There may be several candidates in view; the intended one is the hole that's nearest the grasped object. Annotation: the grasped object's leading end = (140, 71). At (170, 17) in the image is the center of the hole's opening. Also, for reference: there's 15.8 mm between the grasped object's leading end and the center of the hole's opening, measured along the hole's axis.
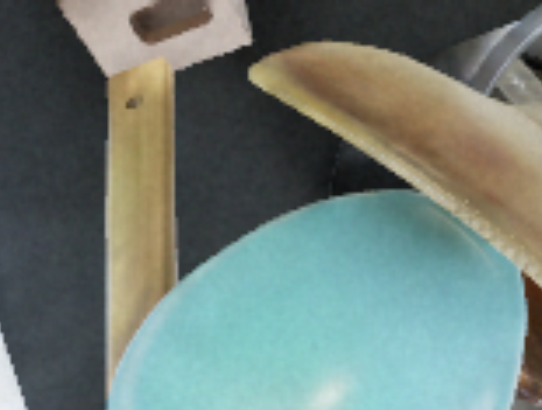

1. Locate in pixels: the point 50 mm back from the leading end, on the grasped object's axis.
(140, 177)
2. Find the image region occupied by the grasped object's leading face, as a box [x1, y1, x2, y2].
[108, 55, 171, 88]
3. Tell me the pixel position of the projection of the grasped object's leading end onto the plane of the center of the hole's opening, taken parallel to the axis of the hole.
(140, 49)
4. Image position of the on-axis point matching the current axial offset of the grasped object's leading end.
(172, 38)
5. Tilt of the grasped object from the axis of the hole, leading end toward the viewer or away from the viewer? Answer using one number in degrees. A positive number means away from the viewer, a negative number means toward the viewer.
-8
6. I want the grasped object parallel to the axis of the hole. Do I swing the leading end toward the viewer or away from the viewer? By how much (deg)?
away, 8 degrees
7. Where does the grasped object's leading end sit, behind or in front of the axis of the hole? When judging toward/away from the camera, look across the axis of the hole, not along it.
behind
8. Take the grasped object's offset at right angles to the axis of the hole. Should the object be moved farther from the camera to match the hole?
No
